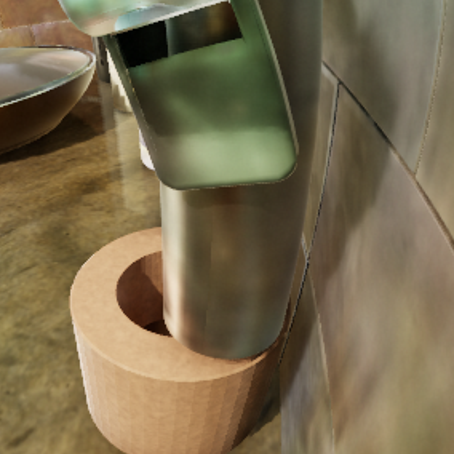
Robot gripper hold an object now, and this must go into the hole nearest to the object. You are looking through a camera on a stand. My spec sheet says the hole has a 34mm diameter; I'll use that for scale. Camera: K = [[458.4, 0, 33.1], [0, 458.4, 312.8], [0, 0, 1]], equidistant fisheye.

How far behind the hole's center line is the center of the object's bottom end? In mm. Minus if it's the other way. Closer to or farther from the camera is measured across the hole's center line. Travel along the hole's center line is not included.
-9.8

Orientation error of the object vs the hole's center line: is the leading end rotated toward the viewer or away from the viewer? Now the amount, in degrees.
toward, 1°

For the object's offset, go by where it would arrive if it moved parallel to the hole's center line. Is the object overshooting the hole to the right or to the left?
right
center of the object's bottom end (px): (223, 313)
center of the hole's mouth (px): (181, 288)
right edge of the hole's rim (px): (246, 294)
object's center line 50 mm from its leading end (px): (236, 104)
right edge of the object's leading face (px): (283, 319)
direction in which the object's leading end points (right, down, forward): [0.19, 0.72, 0.67]
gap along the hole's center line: 2.0 mm
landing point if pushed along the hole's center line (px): (222, 319)
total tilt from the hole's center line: 1°
